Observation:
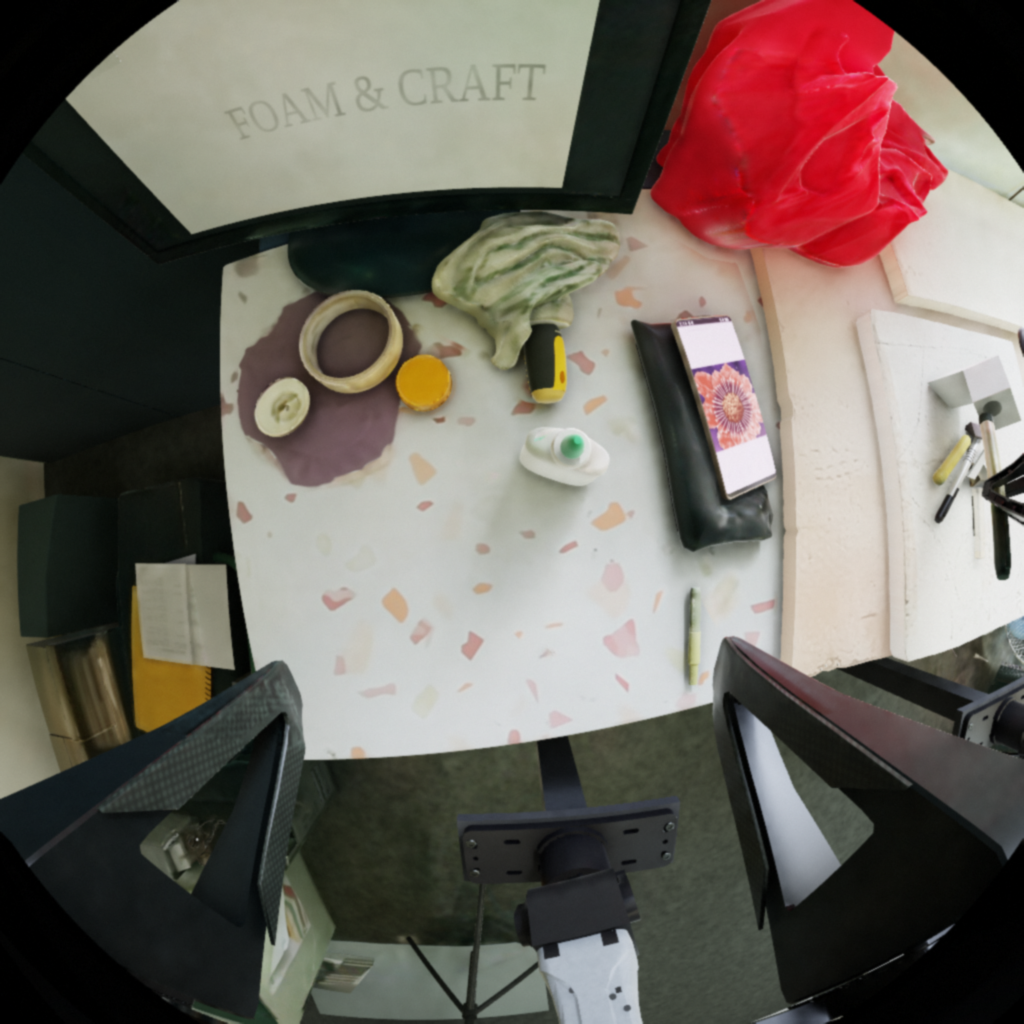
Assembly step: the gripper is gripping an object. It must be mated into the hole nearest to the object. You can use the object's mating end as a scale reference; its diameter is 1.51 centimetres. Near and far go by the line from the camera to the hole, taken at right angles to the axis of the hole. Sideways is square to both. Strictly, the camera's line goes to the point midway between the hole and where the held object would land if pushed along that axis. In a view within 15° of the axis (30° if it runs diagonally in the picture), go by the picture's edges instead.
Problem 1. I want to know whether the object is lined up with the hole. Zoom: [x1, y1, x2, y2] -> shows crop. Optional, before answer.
[924, 380, 1024, 480]
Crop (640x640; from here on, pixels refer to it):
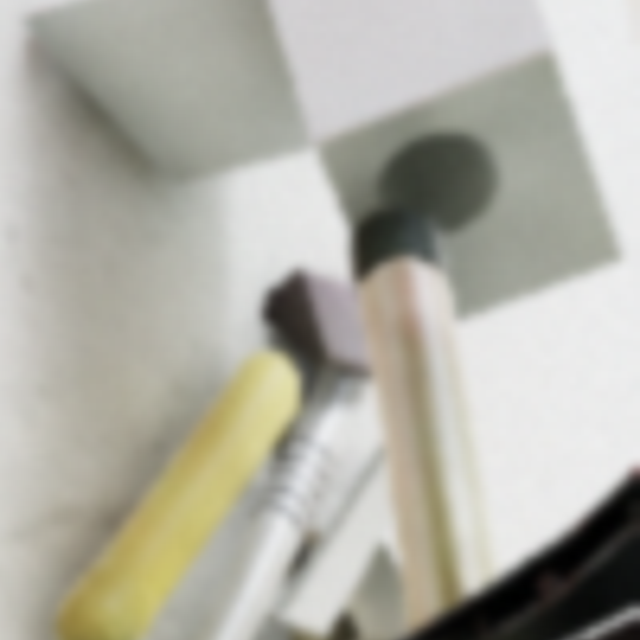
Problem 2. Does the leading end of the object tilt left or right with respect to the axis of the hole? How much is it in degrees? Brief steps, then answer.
Leading end at [390, 231]
50 mm back along its center line: [442, 522]
If it were straight, that would be at [462, 517]
The difference has a component of 20.7 px left
At about 6.54 px/mm, that's 20.7 / 6.54 = 3.2 mm
Its rear end leans asin(3.2 / 50) = 4° that way, so its leading end points right
Answer: right, 4°
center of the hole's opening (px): [437, 185]
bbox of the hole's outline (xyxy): [375, 133, 499, 235]
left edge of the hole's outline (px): [376, 205]
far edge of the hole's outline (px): [450, 232]
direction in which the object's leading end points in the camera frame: [0.38, -0.86, 0.35]
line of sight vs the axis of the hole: 49°
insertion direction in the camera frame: [0.35, -0.84, 0.41]
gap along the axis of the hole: 4.2 mm
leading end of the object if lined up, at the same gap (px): [444, 207]
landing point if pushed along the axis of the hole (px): [384, 209]
